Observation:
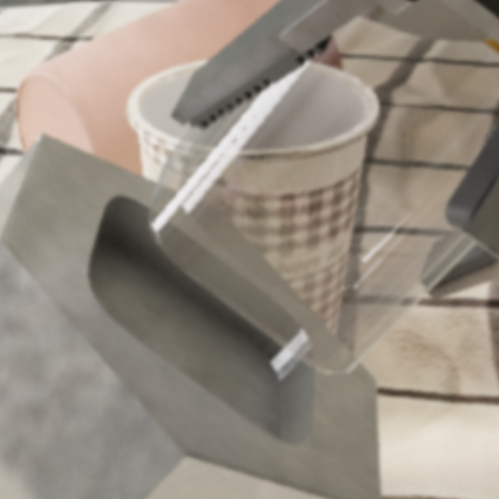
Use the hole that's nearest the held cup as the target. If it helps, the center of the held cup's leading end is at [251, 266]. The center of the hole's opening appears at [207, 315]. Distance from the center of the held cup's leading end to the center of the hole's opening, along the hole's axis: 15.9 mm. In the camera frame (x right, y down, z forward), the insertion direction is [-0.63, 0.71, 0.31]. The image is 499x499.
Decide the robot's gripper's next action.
Roll the held cup 3° counterclockwise, as seen from its back end. Then guide it straight in.
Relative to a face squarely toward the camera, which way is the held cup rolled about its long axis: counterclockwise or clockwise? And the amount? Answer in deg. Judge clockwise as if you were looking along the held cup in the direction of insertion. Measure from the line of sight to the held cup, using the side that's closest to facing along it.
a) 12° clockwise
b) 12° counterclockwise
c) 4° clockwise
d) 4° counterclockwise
b
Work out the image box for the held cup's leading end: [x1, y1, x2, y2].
[136, 151, 349, 395]
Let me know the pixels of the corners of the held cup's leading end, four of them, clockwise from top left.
[168, 151], [349, 290], [343, 395], [136, 239]
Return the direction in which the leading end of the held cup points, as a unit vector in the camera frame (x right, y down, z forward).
[-0.63, 0.72, 0.29]
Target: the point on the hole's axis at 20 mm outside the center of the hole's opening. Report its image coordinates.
[261, 255]
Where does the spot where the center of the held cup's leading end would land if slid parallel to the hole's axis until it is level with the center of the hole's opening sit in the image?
[208, 314]
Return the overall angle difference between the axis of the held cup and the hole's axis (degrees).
1°
